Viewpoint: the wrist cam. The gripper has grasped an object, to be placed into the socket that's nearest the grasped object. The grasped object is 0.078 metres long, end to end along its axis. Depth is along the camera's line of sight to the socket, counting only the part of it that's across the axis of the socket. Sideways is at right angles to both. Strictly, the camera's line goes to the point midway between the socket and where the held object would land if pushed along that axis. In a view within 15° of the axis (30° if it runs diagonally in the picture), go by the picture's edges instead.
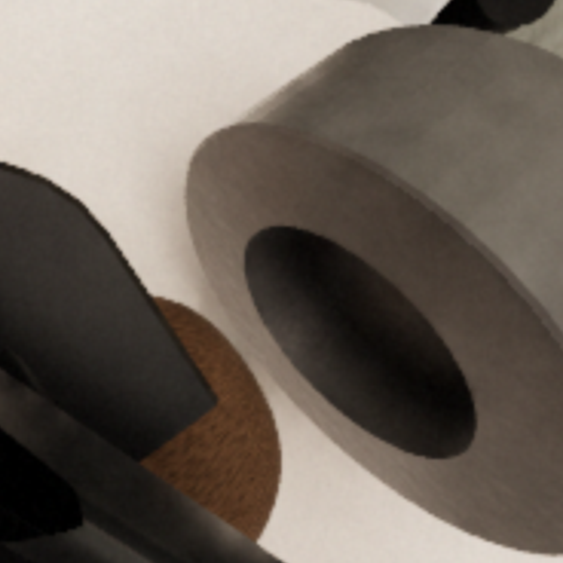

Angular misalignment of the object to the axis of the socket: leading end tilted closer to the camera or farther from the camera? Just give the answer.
Closer
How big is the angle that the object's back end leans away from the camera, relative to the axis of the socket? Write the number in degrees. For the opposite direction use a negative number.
6
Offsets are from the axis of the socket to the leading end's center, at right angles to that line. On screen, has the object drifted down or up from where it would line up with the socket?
Up
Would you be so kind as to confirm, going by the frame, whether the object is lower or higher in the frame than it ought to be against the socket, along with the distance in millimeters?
Higher, 7.8 mm
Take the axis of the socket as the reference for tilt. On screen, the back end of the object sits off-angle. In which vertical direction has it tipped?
Up
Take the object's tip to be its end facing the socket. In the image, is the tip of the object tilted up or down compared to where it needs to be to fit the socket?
down
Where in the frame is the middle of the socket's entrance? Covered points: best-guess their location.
[341, 343]
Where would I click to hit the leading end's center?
[243, 369]
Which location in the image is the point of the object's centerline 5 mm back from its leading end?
[220, 384]
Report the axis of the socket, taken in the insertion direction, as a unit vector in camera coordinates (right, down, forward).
[0.78, -0.56, 0.28]
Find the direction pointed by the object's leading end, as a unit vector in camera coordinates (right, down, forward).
[0.85, -0.51, 0.15]
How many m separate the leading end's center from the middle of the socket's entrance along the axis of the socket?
0.0190 m
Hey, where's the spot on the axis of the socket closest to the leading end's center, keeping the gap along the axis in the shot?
[268, 407]
